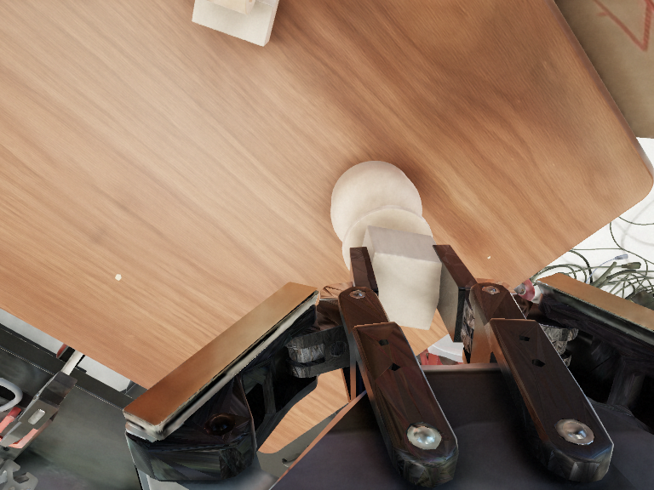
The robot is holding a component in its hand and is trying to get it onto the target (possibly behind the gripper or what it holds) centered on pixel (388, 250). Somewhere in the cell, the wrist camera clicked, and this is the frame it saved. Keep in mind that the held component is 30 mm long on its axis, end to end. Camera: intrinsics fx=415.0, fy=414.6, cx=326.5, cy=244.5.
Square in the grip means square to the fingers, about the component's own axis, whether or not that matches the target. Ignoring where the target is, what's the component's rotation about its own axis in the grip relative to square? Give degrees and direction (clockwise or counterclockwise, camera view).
13° clockwise
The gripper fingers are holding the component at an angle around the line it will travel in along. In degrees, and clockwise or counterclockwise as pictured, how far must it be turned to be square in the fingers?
13 degrees, counterclockwise
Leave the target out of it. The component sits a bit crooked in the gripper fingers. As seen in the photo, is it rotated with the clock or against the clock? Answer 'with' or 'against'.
with
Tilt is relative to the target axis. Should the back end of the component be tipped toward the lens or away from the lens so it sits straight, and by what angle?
Away from the lens, 8°
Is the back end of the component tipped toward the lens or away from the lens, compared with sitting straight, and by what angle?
Toward the lens, 8°
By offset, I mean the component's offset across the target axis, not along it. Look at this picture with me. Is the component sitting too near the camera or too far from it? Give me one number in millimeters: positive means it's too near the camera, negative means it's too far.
-2.0 mm
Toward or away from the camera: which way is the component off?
Away from the camera
